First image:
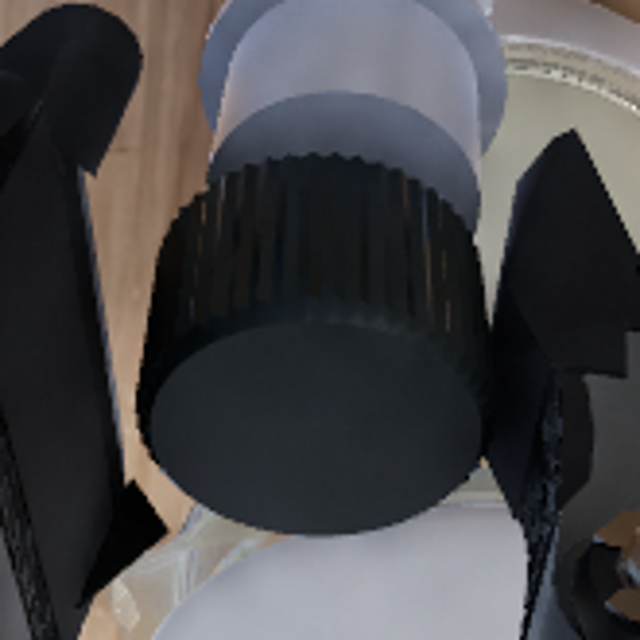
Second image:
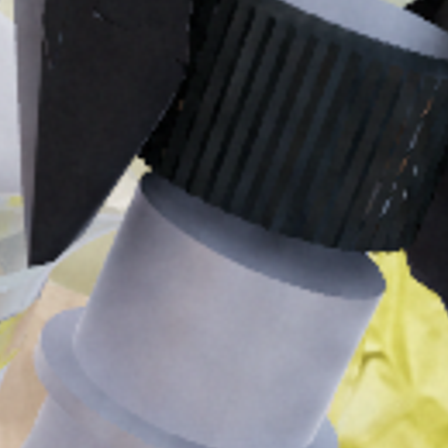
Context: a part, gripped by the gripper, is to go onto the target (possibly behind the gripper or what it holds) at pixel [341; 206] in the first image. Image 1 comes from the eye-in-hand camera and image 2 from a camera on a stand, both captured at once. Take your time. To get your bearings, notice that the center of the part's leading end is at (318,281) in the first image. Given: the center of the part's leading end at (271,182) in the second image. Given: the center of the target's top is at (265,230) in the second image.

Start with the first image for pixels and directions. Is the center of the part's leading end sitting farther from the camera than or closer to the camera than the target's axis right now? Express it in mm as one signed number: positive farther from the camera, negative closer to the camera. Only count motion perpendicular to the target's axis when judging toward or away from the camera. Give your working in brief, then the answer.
The first image: leading end at (318,281), target at (341,206)
The second image: leading end at (271,182), target at (265,230)
Let g be the gap along the axis, d the offset away from the first image's camera, and s the offset to the right in the first image
s ≈ -1.5 mm
In the first image it looks 7.3 mm out along the axis: 0.64 g + 0.77 d + 0.01 s = 7.3
In the second image it looks 4.7 mm out along the axis: 0.96 g + 0.26 d - 0.11 s = 4.7
Solving: g = 2.8 mm, d = 7.2 mm
Answer: +7.2
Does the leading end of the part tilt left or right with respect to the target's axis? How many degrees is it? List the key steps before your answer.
Leading end at (318,281)
10 mm back along its center line: (317,357)
If it were straight, that would be at (311,356)
The difference has a component of 6.0 px right
At about 10.98 px/mm, that's 6.0 / 10.98 = 0.5 mm
Its tail end leans asin(0.5 / 10) = 3° that way, so its leading end points left
Answer: Left, 3°
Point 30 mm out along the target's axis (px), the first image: (319,455)
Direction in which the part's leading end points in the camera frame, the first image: [0.03, -0.69, 0.72]
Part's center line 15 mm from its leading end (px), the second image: (324,44)
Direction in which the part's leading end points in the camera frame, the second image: [-0.37, 0.88, 0.30]
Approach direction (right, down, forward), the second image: [-0.42, 0.86, 0.27]
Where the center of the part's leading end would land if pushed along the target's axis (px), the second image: (260,206)
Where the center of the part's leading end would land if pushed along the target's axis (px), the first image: (320,261)
